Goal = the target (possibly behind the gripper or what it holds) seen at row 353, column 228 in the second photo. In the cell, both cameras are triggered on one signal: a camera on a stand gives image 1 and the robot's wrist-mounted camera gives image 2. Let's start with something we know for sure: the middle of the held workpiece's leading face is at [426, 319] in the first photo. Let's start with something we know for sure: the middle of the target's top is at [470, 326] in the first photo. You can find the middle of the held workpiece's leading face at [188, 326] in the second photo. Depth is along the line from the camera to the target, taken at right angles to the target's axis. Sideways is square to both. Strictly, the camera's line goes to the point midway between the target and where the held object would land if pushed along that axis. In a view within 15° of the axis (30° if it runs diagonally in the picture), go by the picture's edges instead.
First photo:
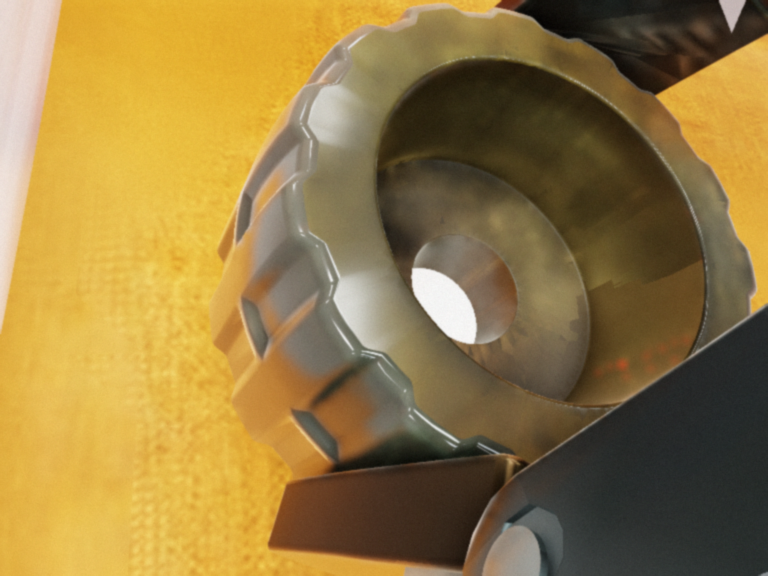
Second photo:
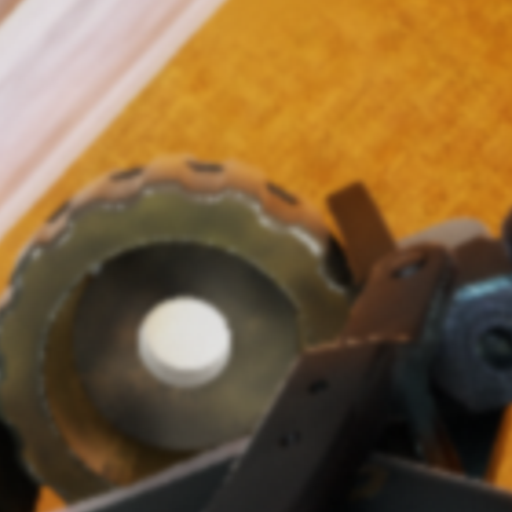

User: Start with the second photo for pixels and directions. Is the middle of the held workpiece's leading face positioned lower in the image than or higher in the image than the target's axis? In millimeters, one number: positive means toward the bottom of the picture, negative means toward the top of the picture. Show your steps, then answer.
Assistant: Leading end at [188, 326], target at [228, 353]
Gap along the axis ≈ 3.3 mm
Pushed straight on, it lands at [189, 323]
Its miss has a component of 29.7 px toward the top of the picture
Scale that way ≈ 5.46 px/mm
Offset = 29.7 / 5.46 = 5.4 mm
Answer: -5.4
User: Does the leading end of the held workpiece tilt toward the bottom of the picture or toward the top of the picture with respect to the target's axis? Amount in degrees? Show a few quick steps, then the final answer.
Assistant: Leading end at [188, 326]
30 mm back along its center line: [178, 372]
If it were straight, that would be at [176, 366]
The difference has a component of 5.9 px toward the bottom of the picture
At about 6.47 px/mm, that's 5.9 / 6.47 = 0.9 mm
Its rear end leans asin(0.9 / 30) = 2° that way, so its leading end points toward the top of the picture
Answer: up, 2 degrees
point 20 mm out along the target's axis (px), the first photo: [541, 270]
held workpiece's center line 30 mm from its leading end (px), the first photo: [546, 222]
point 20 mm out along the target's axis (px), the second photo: [224, 381]
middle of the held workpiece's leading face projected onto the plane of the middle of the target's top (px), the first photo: [417, 327]
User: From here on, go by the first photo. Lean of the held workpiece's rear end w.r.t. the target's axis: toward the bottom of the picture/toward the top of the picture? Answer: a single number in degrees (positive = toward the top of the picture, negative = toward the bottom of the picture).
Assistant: -2
